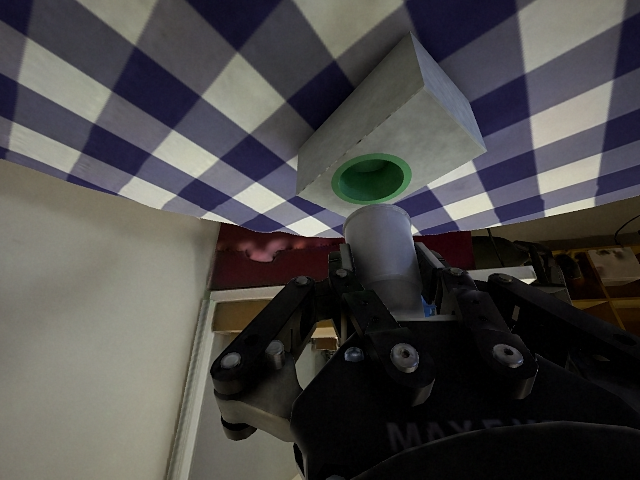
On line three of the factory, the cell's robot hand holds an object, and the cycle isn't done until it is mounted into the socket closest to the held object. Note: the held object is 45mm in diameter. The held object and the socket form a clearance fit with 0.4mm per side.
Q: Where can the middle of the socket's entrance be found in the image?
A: (370, 182)

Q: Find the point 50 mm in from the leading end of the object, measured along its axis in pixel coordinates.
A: (387, 295)

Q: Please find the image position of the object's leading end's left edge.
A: (343, 232)

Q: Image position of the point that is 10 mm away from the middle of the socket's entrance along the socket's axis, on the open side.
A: (371, 193)

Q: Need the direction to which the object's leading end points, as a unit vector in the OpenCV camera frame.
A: [0.01, -0.78, 0.63]

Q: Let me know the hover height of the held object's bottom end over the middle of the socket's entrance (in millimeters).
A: 34 mm

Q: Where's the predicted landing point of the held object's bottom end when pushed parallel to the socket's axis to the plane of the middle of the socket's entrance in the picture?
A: (372, 187)

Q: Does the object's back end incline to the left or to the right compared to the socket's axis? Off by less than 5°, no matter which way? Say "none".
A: none

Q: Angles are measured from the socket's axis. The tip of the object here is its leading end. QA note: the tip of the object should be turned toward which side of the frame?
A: Right

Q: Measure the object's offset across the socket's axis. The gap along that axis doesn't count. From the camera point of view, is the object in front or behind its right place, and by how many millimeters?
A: Behind, 6 mm

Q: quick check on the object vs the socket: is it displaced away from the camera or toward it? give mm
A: away from the camera, 6 mm

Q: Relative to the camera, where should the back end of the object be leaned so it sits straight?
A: Away from the camera

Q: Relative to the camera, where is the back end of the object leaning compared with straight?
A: Toward the camera

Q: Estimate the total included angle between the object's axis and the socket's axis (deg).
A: 12.3°
